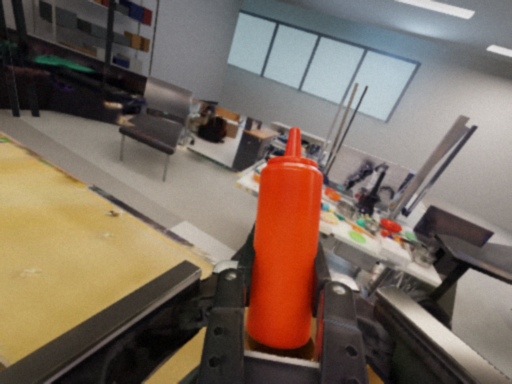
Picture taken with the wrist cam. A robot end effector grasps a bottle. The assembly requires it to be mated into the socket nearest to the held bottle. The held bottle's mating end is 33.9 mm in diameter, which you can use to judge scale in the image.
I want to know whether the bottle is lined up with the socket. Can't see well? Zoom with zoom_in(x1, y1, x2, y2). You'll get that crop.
zoom_in(130, 84, 430, 384)
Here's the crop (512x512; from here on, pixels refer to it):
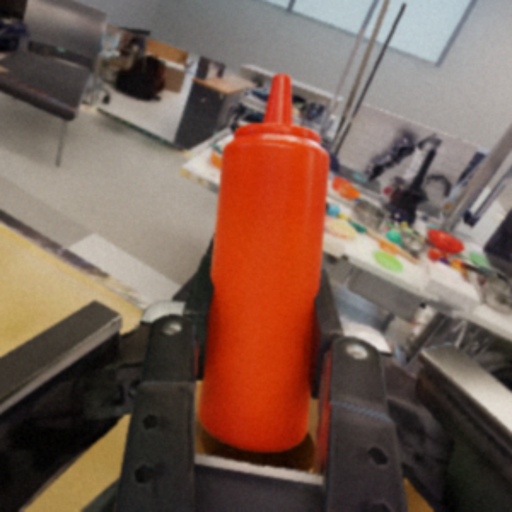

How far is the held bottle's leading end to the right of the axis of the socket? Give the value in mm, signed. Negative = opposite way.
-2.3

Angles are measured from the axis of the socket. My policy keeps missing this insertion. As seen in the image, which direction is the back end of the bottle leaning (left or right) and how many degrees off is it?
Left, 1.9 degrees

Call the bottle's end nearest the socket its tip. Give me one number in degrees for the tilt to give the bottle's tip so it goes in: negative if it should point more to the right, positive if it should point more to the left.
+1.9°

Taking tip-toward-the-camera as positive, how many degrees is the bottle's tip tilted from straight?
10.1 degrees

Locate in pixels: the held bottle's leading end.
(251, 424)

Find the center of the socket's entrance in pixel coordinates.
(257, 437)

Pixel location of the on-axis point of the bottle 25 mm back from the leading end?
(258, 341)

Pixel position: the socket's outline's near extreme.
(252, 483)

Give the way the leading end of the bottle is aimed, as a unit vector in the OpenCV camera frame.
[-0.10, 0.99, -0.09]

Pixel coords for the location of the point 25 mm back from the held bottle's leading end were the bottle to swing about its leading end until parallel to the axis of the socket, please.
(260, 347)

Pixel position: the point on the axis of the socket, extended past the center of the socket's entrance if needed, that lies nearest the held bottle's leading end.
(258, 426)
